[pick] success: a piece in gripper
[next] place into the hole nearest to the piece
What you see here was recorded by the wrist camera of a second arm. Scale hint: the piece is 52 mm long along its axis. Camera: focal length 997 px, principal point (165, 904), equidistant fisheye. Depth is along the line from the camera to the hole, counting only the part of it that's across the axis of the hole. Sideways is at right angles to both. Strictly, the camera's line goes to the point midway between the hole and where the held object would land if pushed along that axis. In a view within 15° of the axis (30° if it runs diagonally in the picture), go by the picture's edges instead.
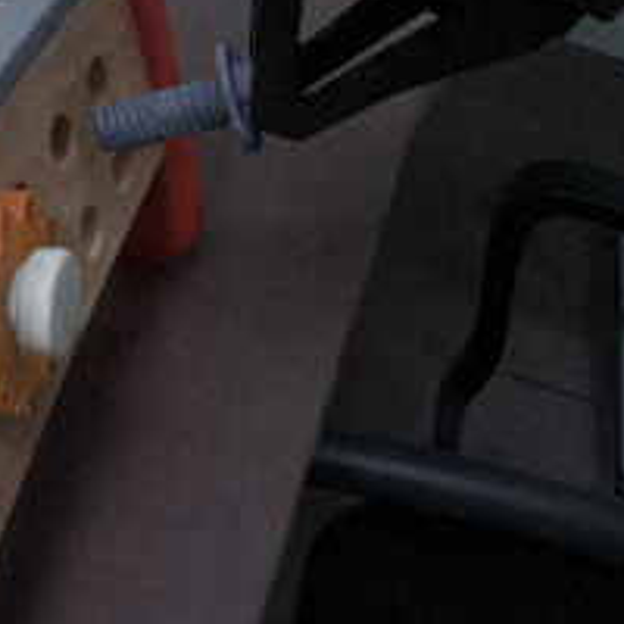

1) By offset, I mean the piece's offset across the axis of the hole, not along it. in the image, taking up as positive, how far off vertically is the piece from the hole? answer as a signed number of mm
+2.8 mm

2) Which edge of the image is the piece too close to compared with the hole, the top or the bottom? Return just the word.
top

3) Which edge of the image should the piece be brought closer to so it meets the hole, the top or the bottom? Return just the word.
bottom

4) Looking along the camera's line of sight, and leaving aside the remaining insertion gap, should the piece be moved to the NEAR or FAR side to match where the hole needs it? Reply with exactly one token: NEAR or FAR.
NEAR

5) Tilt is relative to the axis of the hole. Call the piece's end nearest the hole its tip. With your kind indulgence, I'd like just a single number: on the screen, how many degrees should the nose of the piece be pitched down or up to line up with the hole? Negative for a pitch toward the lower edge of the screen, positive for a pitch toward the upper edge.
+13°

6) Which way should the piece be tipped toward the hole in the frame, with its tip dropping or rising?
rising
